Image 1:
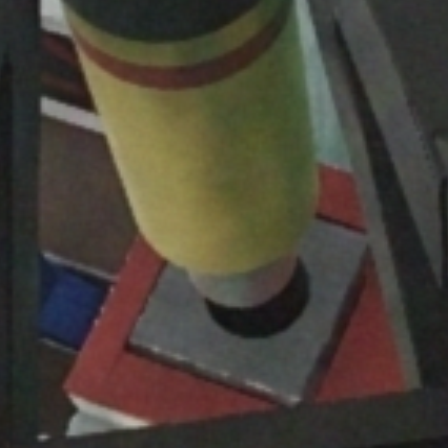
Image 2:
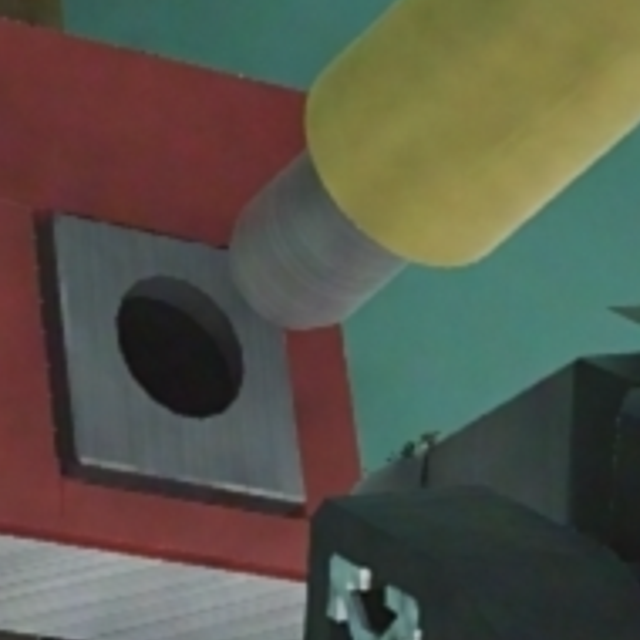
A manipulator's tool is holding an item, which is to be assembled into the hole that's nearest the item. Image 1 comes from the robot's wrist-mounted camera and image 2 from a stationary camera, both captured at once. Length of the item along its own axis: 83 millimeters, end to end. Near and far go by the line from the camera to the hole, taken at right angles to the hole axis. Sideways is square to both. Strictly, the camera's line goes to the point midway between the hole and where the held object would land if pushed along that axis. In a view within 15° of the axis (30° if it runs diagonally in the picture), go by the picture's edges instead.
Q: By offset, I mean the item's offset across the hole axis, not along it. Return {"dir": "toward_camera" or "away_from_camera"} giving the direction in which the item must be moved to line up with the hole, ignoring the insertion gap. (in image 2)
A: {"dir": "toward_camera"}
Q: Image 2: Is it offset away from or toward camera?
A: Away
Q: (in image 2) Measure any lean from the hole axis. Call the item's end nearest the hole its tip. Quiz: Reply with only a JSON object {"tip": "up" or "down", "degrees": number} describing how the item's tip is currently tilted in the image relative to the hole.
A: {"tip": "down", "degrees": 4.6}
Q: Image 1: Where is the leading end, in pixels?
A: [243, 267]
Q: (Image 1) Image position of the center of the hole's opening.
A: [257, 289]
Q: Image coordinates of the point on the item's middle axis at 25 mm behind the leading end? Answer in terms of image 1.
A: [222, 175]
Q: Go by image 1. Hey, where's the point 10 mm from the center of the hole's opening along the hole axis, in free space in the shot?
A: [244, 259]
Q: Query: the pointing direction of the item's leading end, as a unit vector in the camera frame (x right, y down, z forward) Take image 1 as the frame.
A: [0.05, 0.44, 0.90]
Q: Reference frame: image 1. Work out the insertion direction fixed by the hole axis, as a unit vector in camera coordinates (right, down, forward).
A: [0.12, 0.42, 0.90]
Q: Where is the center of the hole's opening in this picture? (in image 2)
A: [180, 346]
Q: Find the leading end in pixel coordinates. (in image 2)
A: [281, 275]
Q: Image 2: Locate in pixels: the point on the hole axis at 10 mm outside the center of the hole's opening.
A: [241, 302]
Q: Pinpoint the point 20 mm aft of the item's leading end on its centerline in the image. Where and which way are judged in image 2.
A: [400, 166]
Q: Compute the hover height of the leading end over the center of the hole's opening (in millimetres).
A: 14
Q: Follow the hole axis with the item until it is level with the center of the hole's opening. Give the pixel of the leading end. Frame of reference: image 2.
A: [197, 335]
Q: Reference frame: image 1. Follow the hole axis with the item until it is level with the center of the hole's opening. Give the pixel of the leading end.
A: [261, 307]
